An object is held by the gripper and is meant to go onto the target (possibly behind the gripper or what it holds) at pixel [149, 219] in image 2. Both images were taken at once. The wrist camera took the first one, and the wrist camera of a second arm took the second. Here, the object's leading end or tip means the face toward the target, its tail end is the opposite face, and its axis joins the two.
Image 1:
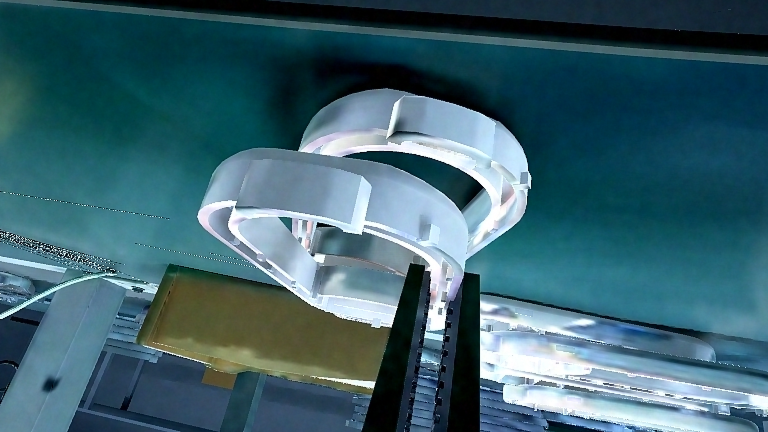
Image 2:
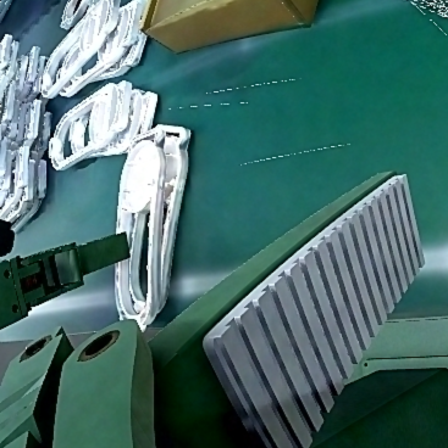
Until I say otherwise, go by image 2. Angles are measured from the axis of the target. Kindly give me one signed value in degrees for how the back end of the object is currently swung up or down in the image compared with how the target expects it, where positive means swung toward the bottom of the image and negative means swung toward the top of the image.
-4°

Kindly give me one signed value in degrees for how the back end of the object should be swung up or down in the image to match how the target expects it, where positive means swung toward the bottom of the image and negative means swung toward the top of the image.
+4°

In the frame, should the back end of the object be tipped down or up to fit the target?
down

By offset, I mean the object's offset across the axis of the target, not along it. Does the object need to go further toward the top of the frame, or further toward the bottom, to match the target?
Further toward the top

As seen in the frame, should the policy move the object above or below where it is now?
Above

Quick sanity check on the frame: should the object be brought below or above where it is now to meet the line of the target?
Above
